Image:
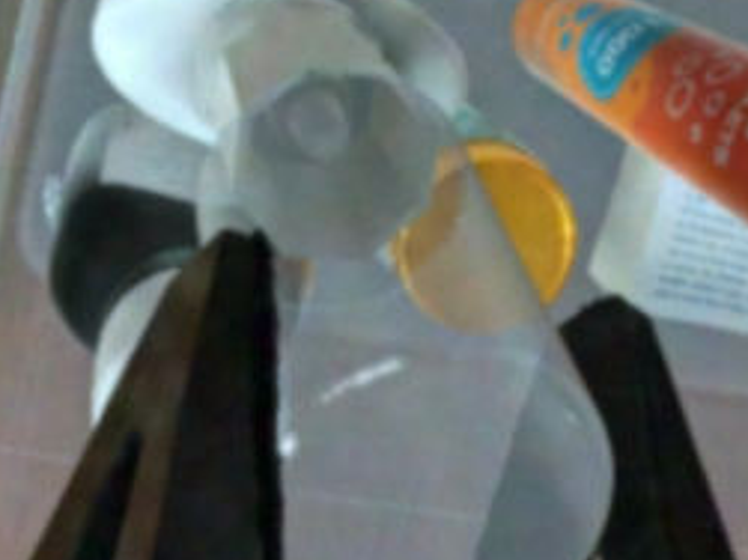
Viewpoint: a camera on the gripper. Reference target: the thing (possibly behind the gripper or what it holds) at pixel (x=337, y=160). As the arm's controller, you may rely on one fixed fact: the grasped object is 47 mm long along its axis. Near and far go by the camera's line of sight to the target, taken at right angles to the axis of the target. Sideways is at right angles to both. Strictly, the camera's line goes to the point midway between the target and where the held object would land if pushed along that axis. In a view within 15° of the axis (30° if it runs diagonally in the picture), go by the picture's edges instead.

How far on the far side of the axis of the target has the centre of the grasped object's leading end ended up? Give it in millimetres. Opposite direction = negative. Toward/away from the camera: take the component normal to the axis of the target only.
1.4
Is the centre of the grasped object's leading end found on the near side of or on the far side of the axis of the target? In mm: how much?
far side, 1.4 mm
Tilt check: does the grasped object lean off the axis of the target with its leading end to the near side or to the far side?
near side
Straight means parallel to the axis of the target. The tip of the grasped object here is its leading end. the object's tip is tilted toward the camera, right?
yes
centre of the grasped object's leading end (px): (334, 194)
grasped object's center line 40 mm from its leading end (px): (413, 456)
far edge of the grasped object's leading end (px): (387, 297)
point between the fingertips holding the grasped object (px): (394, 317)
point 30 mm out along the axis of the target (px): (388, 260)
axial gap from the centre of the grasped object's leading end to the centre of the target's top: 5.7 mm
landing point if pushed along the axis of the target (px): (327, 178)
